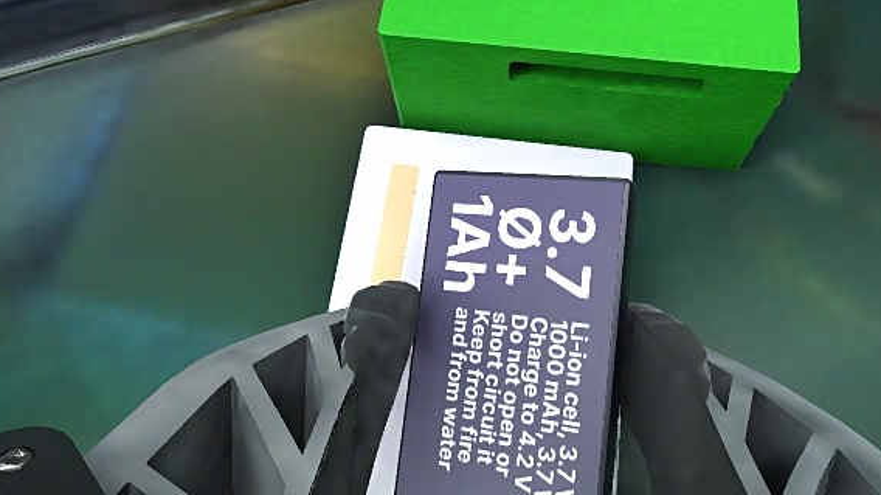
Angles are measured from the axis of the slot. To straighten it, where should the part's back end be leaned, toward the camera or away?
It should be leaned toward the camera.

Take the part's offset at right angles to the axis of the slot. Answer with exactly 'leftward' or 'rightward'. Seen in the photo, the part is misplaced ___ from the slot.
leftward

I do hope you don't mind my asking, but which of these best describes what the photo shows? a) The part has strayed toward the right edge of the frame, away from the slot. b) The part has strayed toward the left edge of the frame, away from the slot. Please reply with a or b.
b

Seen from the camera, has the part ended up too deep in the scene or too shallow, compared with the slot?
Too shallow
